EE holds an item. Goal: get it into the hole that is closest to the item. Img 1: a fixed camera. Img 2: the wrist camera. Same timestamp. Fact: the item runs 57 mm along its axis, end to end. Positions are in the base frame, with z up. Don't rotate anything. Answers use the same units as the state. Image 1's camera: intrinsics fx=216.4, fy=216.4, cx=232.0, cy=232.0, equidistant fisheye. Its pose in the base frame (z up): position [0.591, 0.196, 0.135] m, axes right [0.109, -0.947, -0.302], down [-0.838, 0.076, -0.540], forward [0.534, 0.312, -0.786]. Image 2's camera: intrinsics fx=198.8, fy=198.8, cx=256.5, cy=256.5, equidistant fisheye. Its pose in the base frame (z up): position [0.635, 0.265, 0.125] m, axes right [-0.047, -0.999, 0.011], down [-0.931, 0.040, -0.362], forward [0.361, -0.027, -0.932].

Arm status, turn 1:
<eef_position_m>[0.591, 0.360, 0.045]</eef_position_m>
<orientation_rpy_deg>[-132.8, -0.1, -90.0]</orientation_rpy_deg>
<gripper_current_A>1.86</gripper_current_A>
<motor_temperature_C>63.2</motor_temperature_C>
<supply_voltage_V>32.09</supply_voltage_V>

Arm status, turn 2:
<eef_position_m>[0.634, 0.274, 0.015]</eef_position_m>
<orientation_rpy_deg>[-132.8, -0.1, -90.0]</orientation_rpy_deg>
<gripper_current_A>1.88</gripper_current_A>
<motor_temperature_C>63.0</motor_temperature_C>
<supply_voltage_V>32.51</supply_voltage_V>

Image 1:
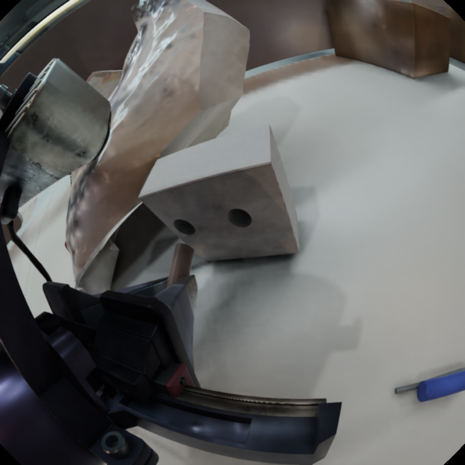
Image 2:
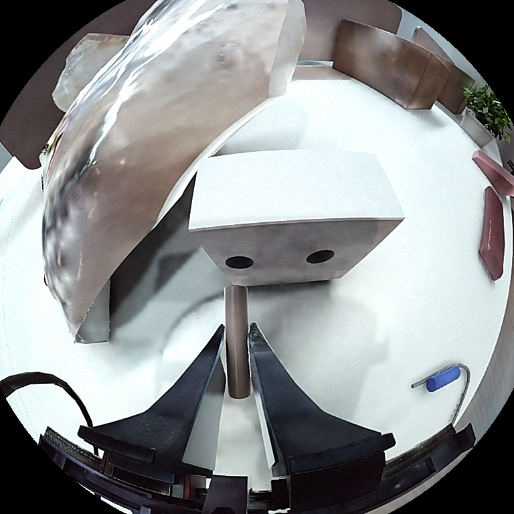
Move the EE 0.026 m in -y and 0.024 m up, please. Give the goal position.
[0.634, 0.248, 0.039]
